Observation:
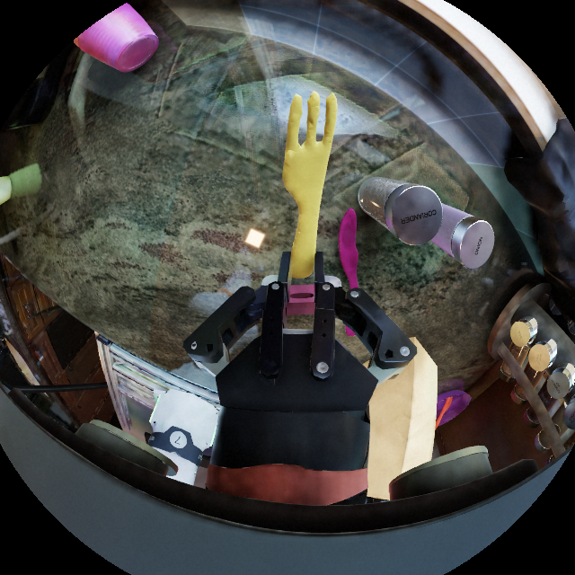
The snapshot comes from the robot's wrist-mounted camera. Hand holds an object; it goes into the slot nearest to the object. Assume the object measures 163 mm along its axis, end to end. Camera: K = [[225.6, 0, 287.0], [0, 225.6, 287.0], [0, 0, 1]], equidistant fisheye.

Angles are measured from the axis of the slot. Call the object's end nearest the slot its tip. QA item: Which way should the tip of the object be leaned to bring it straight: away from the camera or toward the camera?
The tip should be leaned 2° toward the camera.

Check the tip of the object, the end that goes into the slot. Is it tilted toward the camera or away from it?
Away from it

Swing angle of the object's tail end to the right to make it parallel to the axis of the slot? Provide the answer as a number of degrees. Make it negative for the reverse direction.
1

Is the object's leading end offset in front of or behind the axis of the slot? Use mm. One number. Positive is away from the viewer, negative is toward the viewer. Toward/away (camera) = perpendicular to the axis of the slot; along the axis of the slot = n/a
10.4

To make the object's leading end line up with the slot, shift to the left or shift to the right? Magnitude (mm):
3.9 mm right
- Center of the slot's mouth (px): x=301, y=295
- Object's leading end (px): x=300, y=277
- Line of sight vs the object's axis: 28°
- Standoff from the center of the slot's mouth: 17.5 mm
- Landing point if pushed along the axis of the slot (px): x=299, y=285
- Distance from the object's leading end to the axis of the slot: 11.1 mm
